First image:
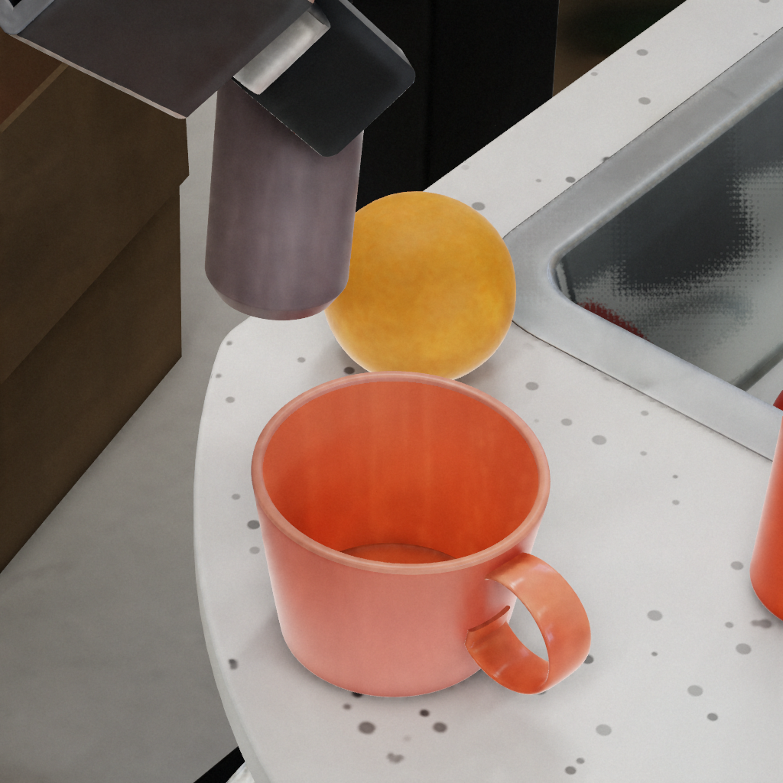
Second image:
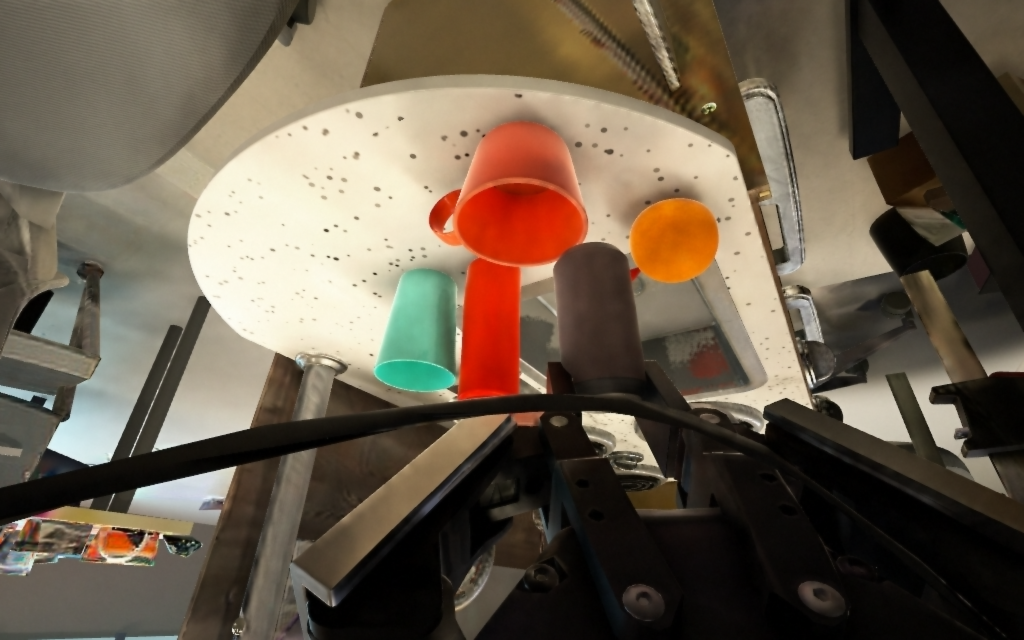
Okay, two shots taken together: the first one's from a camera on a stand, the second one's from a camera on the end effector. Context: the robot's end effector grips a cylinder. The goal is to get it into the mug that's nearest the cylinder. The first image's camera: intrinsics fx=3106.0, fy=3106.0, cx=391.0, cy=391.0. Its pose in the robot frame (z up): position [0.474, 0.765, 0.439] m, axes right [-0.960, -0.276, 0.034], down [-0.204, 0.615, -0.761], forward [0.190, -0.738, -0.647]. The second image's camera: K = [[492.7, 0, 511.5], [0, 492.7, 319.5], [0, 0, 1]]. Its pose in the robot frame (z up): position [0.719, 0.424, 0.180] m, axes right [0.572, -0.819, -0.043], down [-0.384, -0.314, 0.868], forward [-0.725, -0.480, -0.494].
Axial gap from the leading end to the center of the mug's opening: 28.2 mm
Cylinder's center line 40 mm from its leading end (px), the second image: x=601, y=361
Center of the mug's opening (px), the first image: x=401, y=468
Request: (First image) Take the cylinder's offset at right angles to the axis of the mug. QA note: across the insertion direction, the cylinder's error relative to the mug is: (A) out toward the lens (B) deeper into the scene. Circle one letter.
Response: B
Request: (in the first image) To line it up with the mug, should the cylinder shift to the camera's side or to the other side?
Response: the camera's side
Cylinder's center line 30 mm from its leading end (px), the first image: x=287, y=152
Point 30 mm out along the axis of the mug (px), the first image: x=407, y=348
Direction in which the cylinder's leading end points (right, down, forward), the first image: [-0.10, 0.82, 0.56]
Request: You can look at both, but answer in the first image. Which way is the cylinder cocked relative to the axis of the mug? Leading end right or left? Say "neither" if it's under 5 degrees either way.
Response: neither
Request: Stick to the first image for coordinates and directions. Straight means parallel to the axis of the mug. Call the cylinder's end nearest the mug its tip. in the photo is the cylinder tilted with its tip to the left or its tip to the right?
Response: left
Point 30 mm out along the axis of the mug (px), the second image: x=517, y=286
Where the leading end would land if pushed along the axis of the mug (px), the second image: x=586, y=201
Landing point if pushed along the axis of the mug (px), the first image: x=273, y=400
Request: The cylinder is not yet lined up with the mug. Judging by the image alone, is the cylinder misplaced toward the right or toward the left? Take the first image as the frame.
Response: Toward the left
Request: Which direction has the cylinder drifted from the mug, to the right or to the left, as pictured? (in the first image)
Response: It has drifted to the left.
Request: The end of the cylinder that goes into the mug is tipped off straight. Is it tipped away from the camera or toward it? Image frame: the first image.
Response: toward
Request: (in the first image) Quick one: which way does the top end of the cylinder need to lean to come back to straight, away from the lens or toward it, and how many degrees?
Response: Toward the lens, 6°
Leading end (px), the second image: x=589, y=258
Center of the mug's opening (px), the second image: x=520, y=228
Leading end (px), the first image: x=275, y=288
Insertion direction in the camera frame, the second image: [0.04, -0.87, 0.49]
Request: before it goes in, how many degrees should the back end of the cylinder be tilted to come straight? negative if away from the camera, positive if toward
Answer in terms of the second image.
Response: +6°
